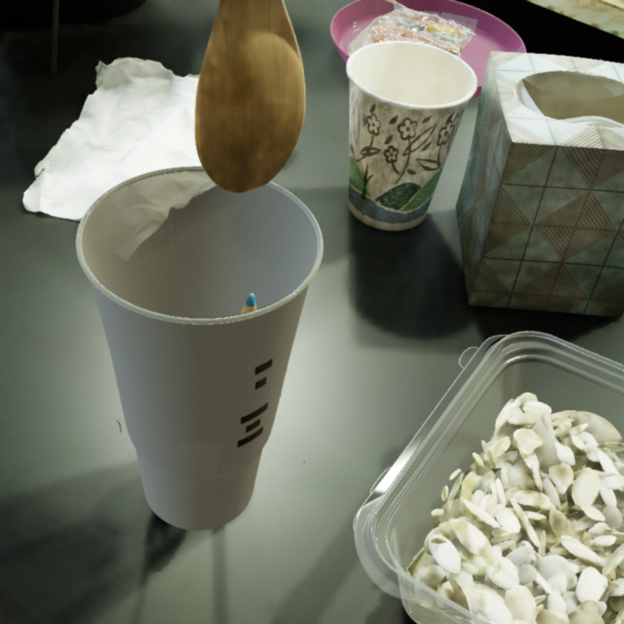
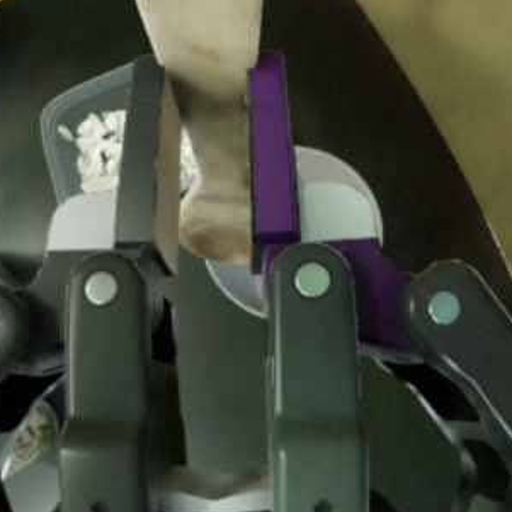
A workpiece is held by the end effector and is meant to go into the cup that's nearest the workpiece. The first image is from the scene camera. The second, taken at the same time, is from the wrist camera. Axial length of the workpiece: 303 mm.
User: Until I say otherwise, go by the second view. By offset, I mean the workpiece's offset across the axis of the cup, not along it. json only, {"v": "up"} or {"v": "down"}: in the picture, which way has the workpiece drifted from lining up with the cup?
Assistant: {"v": "down"}

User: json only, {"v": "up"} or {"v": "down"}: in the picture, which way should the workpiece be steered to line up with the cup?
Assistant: {"v": "up"}

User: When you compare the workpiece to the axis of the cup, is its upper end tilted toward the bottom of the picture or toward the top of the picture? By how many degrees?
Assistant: 1° down

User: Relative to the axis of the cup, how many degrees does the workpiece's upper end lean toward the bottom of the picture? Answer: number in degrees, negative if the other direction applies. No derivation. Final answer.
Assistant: 1

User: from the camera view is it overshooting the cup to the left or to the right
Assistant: to the left

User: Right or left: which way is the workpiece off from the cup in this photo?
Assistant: It's off to the left.
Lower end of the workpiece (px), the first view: (249, 187)
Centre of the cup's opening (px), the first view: (201, 235)
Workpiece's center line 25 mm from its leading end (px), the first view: (248, 138)
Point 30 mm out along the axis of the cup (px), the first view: (202, 174)
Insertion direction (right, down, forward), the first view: [-0.09, 0.72, 0.69]
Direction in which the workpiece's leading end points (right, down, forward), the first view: [-0.03, 0.70, 0.71]
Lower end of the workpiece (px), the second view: (231, 257)
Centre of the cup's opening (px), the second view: (292, 229)
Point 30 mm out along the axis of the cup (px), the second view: (294, 212)
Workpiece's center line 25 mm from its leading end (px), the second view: (230, 247)
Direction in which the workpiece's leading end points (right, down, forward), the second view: [0.00, 0.31, 0.95]
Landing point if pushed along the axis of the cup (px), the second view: (232, 258)
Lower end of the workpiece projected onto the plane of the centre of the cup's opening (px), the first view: (249, 193)

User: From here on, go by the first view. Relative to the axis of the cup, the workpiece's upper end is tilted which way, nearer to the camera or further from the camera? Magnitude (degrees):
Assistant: 2° nearer

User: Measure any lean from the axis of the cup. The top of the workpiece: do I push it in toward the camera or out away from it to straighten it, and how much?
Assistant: Out away from the camera, 2 degrees

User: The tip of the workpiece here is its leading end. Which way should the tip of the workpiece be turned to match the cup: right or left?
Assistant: Left

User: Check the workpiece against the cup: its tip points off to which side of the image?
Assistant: Right
